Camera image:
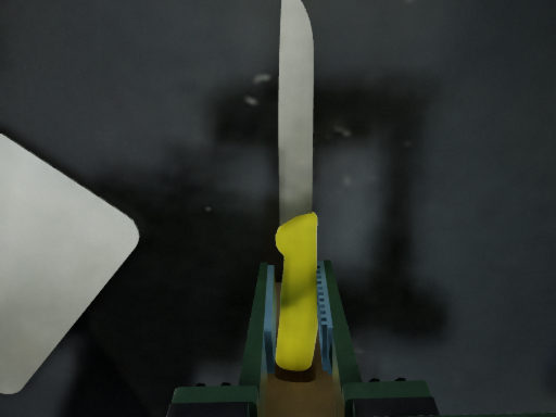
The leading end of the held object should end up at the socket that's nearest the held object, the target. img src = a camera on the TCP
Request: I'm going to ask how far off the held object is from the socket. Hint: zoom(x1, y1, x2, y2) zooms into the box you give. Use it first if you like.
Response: zoom(210, 250, 360, 400)
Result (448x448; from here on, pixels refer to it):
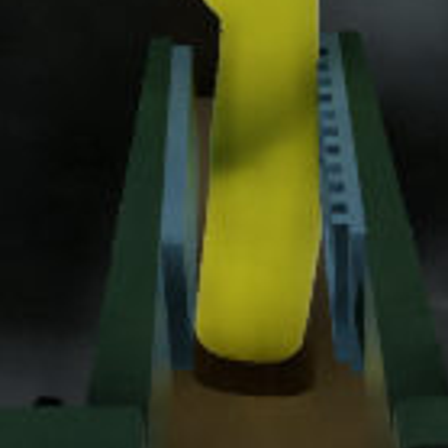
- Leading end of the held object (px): (252, 352)
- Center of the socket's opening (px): (253, 362)
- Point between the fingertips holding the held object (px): (257, 99)
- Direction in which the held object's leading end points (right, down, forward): [-0.01, 0.88, 0.47]
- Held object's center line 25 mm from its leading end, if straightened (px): (257, 247)
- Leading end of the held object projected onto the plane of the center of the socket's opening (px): (252, 355)
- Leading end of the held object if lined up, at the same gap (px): (254, 359)

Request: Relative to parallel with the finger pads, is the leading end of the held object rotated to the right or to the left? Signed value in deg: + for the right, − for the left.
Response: -4
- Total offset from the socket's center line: 1.6 mm
